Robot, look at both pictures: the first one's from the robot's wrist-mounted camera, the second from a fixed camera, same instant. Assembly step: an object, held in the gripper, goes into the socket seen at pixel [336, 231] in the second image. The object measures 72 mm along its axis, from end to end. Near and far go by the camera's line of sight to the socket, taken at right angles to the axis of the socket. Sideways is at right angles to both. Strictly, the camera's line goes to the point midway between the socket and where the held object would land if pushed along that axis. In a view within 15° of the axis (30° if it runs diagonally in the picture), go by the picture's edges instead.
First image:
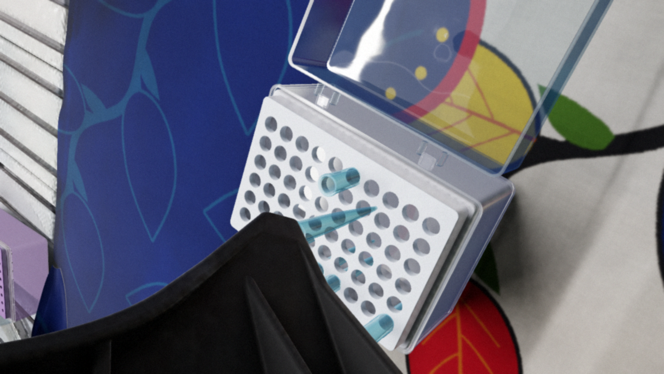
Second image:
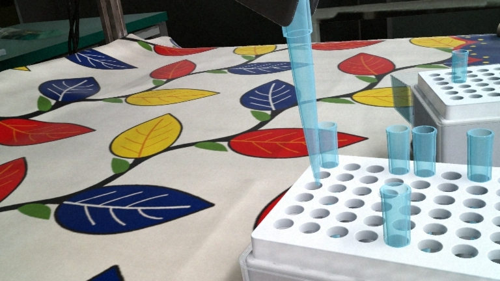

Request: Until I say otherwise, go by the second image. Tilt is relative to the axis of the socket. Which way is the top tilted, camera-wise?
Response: Toward the camera.
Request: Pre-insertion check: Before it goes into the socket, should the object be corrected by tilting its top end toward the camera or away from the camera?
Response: Its top end should be tilted 4° away from the camera.
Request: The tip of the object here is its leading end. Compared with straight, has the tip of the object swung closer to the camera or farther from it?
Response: farther
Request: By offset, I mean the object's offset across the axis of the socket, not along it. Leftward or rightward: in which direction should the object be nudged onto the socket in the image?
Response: Rightward
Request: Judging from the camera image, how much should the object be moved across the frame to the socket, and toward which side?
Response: 5 mm toward the right
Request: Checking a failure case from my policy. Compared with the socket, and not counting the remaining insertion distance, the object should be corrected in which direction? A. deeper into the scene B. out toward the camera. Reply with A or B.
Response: A
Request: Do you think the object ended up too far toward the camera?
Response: Yes
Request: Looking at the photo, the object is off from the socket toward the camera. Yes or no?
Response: Yes
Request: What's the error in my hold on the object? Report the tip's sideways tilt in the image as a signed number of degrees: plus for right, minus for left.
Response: 2°
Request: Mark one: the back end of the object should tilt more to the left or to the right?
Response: right
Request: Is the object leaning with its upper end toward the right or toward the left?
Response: Its upper end is leaning toward the left.
